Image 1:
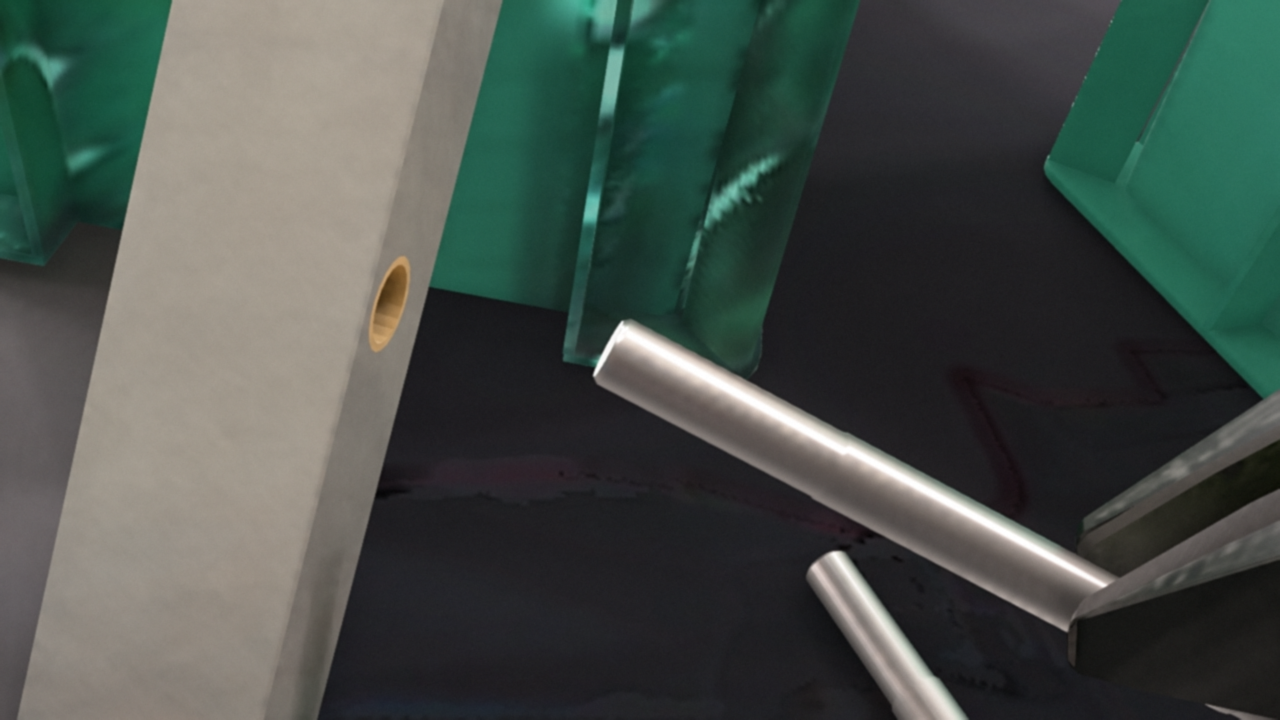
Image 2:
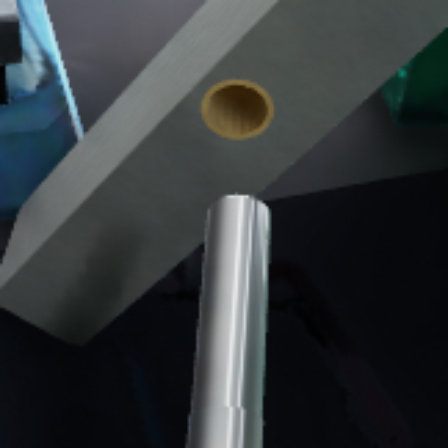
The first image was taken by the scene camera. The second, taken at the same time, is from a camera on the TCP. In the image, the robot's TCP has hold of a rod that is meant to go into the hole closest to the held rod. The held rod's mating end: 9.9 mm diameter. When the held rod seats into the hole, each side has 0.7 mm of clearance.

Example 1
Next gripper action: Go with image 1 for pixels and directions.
Tilt the rod's rear end 11 degrees up in the image and 12 degrees toward the camera, pivoting on its leading end. Shift the rod 2.9 mm down in the image and 0.5 mm away from the camera. Then slide it straight in.

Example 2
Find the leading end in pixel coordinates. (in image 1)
(607, 348)

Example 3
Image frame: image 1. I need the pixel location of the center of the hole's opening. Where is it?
(390, 304)

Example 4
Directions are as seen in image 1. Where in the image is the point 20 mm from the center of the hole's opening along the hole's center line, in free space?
(526, 345)

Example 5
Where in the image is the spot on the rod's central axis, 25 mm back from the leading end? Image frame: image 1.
(766, 432)

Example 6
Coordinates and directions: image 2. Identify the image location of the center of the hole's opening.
(237, 110)

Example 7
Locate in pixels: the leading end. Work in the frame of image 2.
(239, 209)

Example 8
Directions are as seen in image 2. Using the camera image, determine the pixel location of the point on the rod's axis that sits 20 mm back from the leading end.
(232, 322)

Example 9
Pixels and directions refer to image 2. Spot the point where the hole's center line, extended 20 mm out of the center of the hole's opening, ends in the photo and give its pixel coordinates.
(231, 176)

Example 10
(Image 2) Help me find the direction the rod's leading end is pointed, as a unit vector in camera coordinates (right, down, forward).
[0.06, -0.81, 0.59]

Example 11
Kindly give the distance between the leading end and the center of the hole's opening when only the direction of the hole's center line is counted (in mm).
30.9

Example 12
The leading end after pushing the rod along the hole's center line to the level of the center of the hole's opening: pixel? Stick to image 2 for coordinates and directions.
(247, 100)

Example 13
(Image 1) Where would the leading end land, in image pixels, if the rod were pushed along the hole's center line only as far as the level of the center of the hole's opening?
(395, 283)
